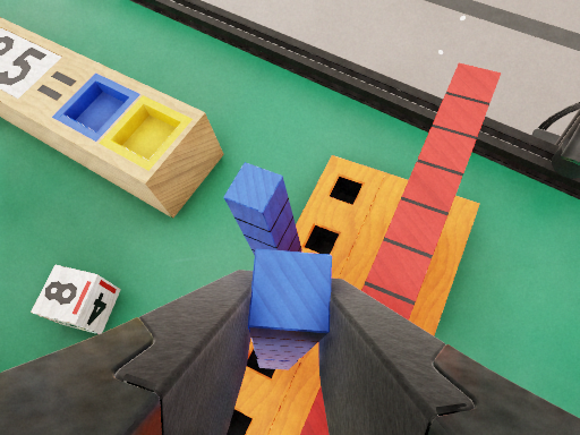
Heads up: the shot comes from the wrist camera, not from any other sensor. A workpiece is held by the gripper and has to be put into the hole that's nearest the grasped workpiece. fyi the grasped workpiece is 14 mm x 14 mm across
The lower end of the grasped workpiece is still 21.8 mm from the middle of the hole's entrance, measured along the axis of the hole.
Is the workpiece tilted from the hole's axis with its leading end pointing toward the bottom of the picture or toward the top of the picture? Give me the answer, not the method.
Up
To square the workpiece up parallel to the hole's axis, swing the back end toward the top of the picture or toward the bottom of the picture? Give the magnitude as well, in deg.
5° up
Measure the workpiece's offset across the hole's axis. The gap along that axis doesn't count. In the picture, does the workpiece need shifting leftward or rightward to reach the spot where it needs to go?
It needs shifting leftward.
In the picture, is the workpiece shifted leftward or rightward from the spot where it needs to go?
It's shifted rightward.
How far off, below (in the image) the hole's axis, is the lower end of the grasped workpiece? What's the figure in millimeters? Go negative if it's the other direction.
1.6
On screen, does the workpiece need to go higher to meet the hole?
Yes
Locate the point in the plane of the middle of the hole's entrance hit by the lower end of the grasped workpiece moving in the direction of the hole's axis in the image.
(281, 360)
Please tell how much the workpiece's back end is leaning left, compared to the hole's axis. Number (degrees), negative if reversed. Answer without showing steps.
-10
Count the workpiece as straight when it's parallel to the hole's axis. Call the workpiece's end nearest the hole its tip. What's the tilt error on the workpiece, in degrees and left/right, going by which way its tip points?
10° left
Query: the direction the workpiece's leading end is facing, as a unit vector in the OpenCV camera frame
[-0.05, 0.37, 0.93]
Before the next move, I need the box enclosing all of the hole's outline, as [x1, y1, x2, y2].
[243, 336, 285, 379]
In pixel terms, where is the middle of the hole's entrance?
(264, 357)
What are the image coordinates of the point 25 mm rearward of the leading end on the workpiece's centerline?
(276, 348)
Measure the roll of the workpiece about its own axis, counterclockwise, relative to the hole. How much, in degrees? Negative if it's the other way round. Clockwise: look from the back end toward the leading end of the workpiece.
22
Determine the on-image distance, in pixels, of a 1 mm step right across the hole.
1.9
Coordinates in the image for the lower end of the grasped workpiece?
(275, 353)
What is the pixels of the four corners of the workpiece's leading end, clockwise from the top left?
(261, 336), (291, 339), (289, 370), (258, 367)
